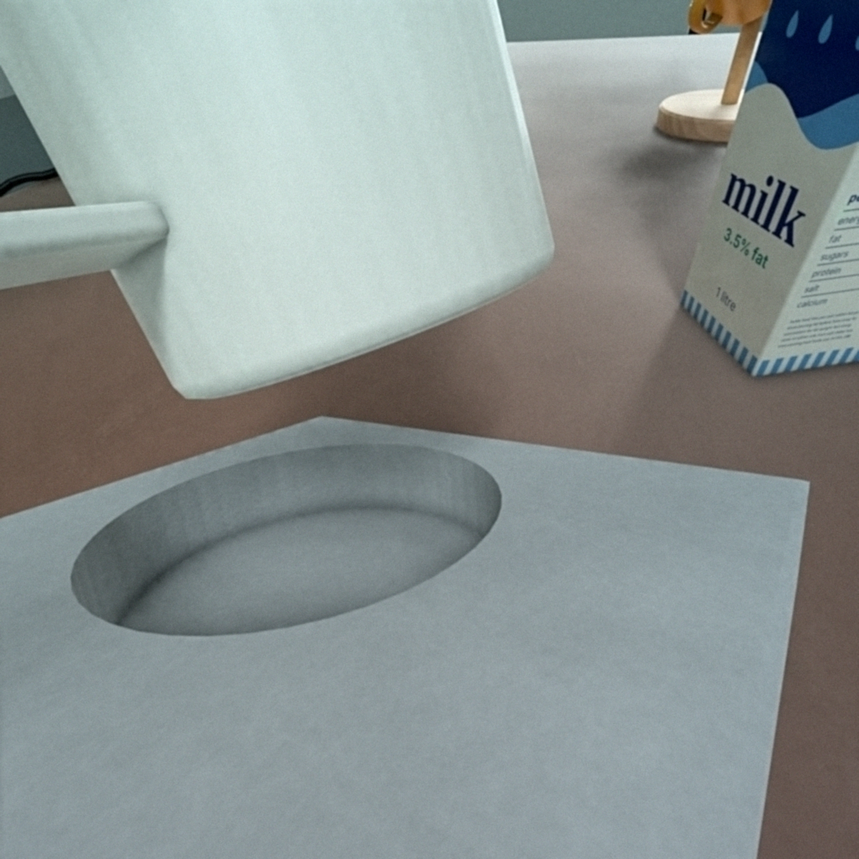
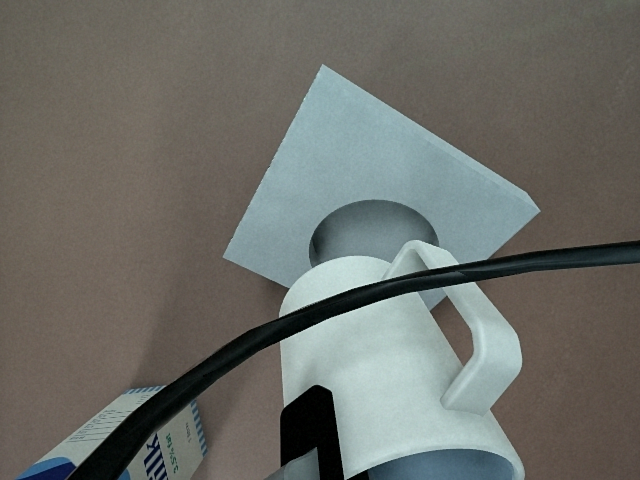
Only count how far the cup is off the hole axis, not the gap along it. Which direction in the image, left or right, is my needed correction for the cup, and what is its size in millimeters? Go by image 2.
Right, 15.2 mm

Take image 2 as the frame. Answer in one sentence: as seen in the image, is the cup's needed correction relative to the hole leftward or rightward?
Its needed correction is rightward.

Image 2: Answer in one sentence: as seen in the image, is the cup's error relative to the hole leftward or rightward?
Its error is leftward.

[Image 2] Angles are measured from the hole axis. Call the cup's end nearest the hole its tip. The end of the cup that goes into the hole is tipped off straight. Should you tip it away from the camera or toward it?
toward

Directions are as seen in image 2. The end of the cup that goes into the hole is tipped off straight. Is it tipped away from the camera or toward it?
away

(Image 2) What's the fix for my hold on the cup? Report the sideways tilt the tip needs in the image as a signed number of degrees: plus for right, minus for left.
14°

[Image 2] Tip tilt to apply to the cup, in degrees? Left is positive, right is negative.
-14°

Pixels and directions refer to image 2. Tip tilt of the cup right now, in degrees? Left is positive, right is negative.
+14°

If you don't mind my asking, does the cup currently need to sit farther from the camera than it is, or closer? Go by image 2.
closer
